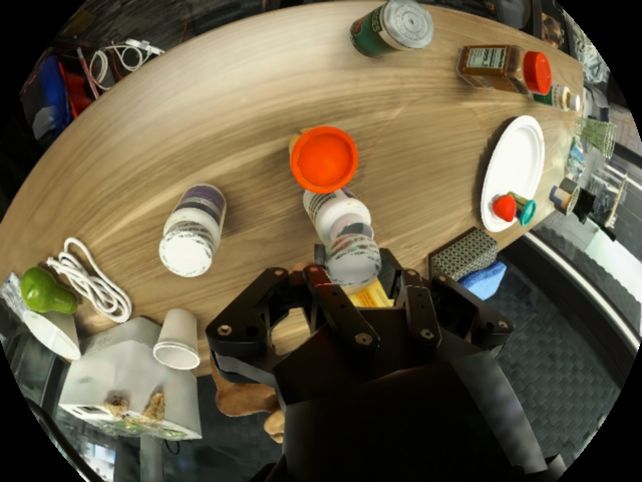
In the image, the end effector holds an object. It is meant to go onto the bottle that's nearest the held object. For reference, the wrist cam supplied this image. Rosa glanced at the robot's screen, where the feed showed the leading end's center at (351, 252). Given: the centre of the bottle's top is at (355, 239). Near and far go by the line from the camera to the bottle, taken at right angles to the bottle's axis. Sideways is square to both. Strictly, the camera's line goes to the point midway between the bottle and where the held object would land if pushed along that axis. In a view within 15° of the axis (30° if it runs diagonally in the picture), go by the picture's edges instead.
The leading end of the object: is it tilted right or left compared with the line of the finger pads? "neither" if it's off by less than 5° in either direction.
neither

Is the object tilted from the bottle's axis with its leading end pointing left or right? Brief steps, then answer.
Leading end at (351, 252)
10 mm back along its center line: (352, 262)
If it were straight, that would be at (356, 260)
The difference has a component of 4.3 px left
At about 1.44 px/mm, that's 4.3 / 1.44 = 3.0 mm
Its tail end leans asin(3.0 / 10) = 17° that way, so its leading end points right
Answer: Right

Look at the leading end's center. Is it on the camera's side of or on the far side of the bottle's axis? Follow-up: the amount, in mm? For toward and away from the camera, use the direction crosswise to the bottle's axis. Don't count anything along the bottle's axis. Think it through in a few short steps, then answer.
Leading end at (351, 252), bottle at (355, 239)
Gap along the axis ≈ 7.0 mm
Pushed straight on, it lands at (348, 247)
Its miss has a component of 2.3 px away from the camera
Scale that way ≈ 1.0 px/mm
Offset = 2.3 / 1.0 = 2.3 mm
Answer: Far side, 2.3 mm

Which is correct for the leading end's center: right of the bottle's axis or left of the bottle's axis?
Left
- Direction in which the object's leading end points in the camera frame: [0.00, -0.67, 0.74]
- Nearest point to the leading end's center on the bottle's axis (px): (358, 244)
